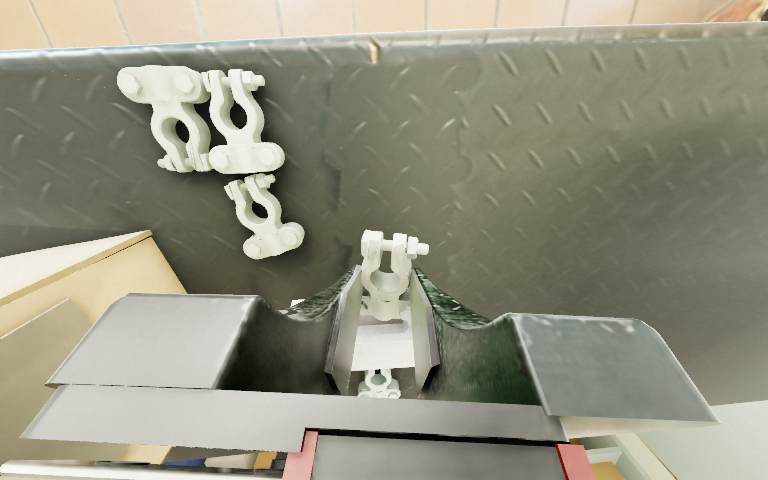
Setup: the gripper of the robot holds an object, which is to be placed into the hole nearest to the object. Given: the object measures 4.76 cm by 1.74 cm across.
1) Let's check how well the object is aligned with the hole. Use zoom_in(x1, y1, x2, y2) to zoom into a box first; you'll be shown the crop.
zoom_in(300, 200, 450, 350)
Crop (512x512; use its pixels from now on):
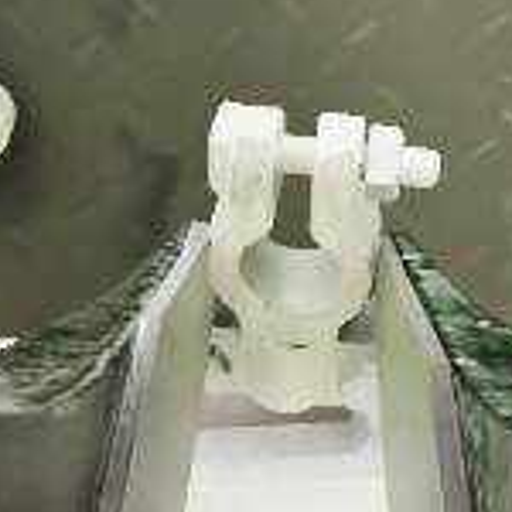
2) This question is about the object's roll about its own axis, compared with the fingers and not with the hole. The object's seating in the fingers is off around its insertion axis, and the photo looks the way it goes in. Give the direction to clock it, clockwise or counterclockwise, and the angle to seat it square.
counterclockwise, 6°
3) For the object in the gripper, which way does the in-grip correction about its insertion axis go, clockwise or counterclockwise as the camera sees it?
counterclockwise
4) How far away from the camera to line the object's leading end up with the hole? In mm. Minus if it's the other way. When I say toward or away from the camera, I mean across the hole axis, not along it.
1.0
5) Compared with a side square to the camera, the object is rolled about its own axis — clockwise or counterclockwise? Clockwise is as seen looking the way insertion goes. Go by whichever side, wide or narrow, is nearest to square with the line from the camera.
Clockwise
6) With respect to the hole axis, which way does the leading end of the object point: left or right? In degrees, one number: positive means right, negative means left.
-1
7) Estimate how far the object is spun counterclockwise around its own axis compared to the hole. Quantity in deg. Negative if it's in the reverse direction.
-12
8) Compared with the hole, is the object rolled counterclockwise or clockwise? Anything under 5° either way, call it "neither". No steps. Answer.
Clockwise
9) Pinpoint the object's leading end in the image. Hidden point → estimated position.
(287, 377)
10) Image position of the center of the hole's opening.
(250, 419)
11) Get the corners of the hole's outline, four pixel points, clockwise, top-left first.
(135, 387), (361, 375), (374, 452), (128, 467)
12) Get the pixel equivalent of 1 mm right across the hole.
4.9
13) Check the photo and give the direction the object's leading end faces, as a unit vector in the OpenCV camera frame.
[-0.03, 0.79, 0.62]
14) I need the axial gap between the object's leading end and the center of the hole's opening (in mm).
15.5
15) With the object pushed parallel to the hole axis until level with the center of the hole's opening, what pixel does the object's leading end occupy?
(286, 423)
